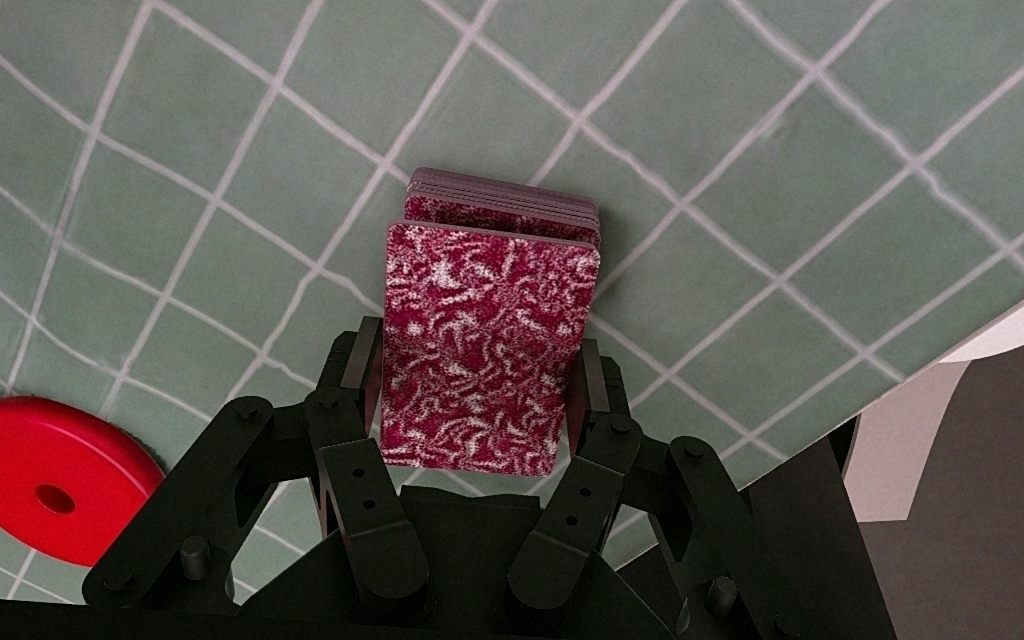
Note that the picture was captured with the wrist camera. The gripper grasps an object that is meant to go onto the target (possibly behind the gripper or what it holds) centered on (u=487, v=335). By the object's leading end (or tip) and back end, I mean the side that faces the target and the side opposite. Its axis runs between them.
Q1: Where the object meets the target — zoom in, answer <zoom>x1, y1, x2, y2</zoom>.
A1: <zoom>260, 50, 800, 590</zoom>
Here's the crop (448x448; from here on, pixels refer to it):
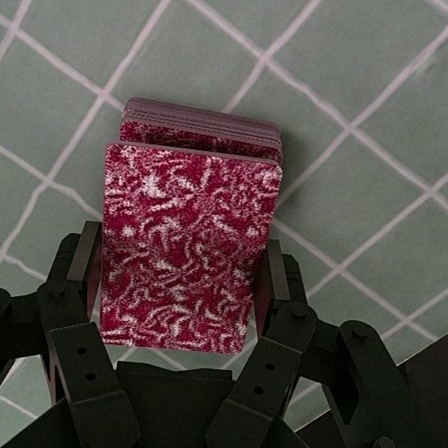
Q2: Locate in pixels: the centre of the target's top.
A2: (188, 236)
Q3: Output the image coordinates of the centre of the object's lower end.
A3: (181, 256)
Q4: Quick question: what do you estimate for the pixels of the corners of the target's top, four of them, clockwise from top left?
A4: (118, 116), (285, 146), (245, 334), (111, 307)
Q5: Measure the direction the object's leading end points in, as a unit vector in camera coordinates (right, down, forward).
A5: [0.00, -0.54, 0.84]
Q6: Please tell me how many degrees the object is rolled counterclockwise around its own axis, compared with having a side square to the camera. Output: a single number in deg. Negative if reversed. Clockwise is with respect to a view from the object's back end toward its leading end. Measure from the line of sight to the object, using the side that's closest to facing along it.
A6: -2
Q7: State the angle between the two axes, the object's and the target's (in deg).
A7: 9
